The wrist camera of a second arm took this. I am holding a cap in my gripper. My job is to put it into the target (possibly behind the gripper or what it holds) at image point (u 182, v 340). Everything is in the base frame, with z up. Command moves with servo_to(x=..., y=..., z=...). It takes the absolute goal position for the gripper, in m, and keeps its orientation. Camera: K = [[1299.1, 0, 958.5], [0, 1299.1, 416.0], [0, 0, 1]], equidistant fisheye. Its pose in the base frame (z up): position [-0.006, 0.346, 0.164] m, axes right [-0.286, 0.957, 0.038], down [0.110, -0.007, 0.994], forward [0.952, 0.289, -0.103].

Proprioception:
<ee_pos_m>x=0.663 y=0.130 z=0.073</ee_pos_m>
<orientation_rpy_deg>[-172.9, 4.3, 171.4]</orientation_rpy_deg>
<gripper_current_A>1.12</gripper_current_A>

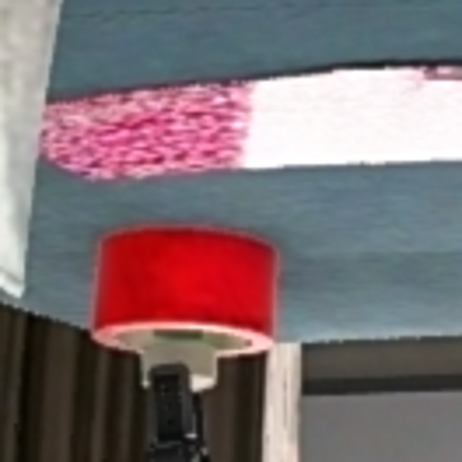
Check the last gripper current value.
1.12 A
